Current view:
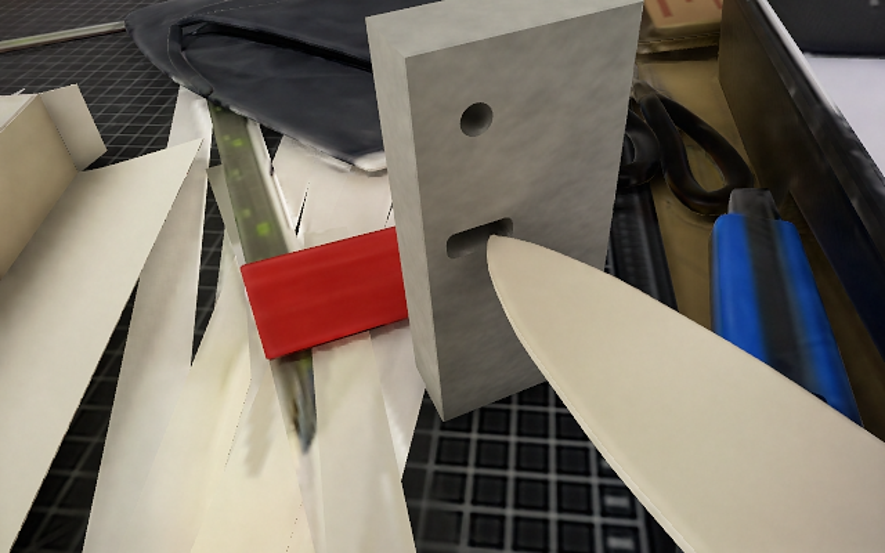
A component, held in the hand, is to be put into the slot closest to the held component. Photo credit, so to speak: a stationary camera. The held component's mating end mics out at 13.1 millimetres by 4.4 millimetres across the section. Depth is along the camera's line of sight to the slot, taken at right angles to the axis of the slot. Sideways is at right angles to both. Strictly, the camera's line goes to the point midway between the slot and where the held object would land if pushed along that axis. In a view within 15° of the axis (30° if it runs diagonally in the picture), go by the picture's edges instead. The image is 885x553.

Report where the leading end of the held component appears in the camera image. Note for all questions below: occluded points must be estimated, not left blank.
[491, 241]
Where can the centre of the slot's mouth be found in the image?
[480, 238]
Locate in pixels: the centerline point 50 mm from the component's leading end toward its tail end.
[639, 371]
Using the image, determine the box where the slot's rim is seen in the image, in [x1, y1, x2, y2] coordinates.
[446, 217, 512, 258]
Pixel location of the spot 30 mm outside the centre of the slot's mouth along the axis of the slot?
[554, 334]
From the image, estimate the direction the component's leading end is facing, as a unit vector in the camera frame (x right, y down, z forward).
[-0.36, -0.42, 0.84]
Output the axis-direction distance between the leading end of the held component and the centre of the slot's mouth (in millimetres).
0.8 mm
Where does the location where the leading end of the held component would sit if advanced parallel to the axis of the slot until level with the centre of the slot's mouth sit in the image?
[489, 239]
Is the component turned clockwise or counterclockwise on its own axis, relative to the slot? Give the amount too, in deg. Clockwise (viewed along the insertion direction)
Counterclockwise, 8°
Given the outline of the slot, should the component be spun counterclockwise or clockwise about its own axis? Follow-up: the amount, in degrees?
Clockwise, 8°
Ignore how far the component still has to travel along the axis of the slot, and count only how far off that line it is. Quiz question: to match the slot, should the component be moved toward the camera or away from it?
Toward it
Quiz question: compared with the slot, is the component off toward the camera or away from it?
Away from it
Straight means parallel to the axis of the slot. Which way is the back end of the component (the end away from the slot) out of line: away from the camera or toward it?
Toward it
